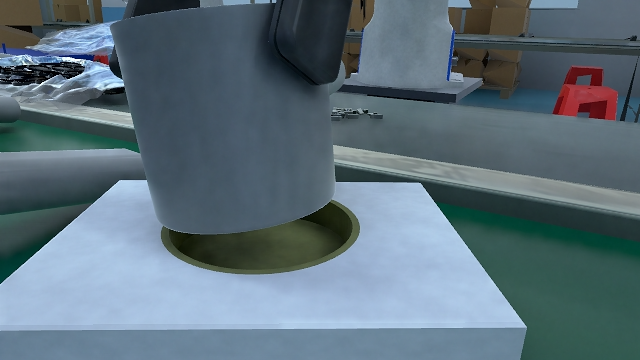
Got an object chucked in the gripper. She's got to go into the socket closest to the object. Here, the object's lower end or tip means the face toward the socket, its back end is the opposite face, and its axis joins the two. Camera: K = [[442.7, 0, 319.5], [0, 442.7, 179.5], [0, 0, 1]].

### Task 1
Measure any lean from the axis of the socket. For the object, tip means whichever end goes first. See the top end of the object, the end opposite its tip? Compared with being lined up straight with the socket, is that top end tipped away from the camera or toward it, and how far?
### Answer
Away from the camera, 4.8 degrees.
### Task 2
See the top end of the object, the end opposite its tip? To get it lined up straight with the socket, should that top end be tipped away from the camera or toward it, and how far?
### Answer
Toward the camera, 4.8 degrees.
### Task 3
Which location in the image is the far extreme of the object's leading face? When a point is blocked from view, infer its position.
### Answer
(249, 178)
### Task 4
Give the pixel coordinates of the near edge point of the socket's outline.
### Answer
(265, 269)
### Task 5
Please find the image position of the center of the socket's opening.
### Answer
(263, 222)
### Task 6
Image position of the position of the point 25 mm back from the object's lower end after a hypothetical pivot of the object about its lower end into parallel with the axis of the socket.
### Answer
(246, 121)
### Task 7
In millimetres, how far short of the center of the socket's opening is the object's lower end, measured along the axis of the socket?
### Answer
8.1 mm
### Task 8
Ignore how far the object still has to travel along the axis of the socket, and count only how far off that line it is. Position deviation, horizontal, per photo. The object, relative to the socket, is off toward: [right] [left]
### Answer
Left
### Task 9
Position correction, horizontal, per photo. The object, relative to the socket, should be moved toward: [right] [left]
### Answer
Right
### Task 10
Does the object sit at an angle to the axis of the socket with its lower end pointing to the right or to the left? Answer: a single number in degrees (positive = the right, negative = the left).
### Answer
6.5
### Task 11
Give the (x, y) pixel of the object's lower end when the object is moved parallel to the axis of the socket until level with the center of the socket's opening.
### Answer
(249, 223)
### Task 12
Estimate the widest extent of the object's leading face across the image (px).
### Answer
181 px
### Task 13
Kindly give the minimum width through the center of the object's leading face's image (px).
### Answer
54 px
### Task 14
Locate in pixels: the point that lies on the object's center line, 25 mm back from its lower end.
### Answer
(236, 120)
